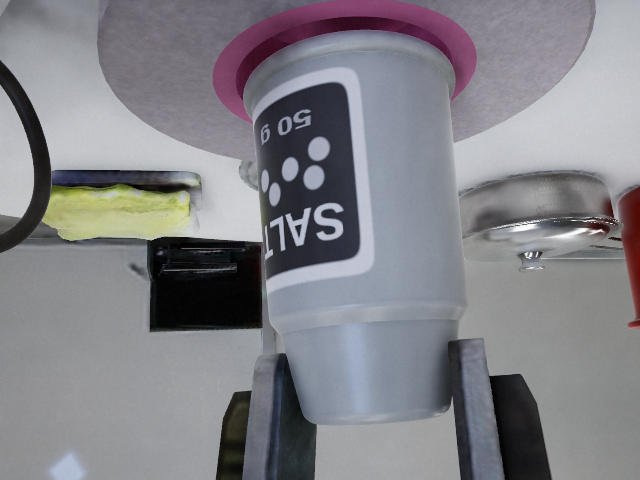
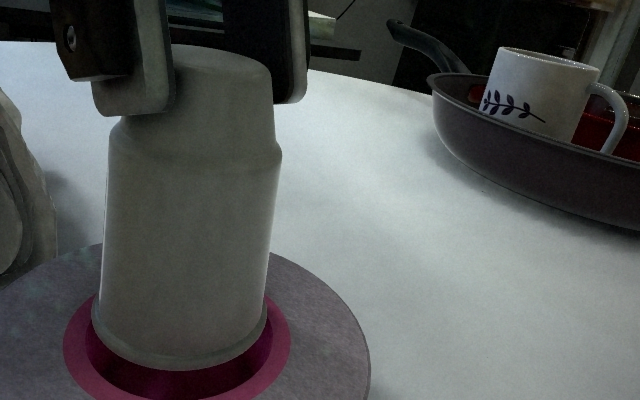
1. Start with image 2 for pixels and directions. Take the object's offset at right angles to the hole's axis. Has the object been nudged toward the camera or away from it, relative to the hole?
Away from it

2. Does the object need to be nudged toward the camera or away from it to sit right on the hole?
Toward it

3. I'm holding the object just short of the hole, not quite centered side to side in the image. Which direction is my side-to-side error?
Leftward.
